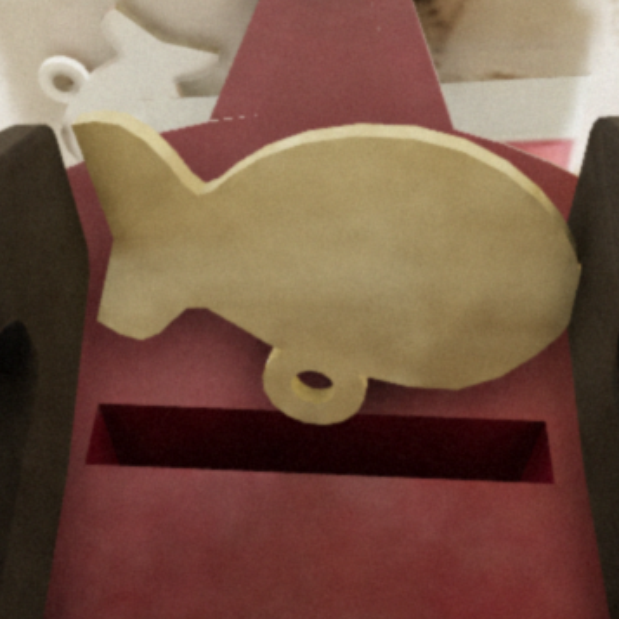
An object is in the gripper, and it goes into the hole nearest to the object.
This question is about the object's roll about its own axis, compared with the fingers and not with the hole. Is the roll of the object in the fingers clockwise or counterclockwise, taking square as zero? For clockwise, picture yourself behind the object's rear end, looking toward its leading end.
Clockwise
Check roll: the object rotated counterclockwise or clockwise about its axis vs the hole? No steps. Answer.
Clockwise
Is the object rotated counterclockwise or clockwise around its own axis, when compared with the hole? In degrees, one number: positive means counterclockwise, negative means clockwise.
-9
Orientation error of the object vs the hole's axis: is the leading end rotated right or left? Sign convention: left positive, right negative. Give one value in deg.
0
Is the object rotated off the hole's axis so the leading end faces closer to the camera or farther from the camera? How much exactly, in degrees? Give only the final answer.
Closer, 14°
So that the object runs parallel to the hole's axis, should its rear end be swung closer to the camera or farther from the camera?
Closer
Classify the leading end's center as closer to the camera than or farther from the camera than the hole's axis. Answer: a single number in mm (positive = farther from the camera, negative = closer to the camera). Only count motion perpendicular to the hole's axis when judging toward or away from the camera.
0
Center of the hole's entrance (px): [319, 442]
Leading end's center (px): [313, 416]
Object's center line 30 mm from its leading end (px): [322, 124]
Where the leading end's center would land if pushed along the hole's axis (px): [313, 444]
